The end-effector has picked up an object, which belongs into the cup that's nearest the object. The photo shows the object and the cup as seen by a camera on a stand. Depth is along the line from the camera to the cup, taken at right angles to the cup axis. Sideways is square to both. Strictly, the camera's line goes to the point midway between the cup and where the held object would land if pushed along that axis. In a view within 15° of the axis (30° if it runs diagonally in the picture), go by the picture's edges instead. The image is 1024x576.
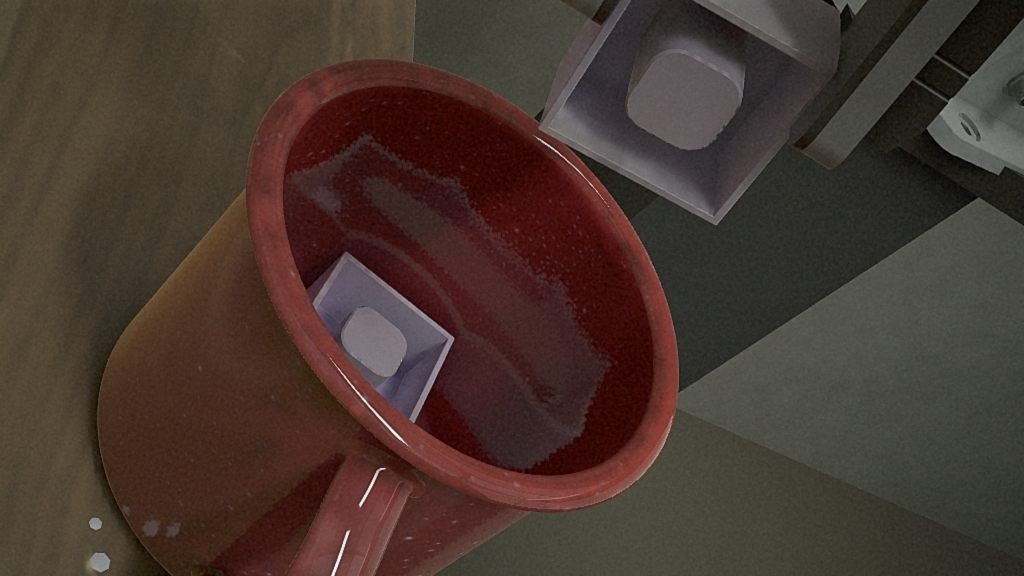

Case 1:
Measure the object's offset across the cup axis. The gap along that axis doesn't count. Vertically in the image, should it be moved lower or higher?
Higher
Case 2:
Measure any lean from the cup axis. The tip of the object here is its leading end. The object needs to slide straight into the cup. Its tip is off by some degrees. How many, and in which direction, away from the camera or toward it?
3 degrees, away from the camera.
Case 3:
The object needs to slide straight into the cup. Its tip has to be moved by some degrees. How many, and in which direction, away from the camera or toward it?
3 degrees, toward the camera.
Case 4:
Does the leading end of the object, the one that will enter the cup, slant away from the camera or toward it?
away
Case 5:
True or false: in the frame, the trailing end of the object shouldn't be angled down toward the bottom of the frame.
False
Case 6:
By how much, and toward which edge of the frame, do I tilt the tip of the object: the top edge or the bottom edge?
12° toward the top edge
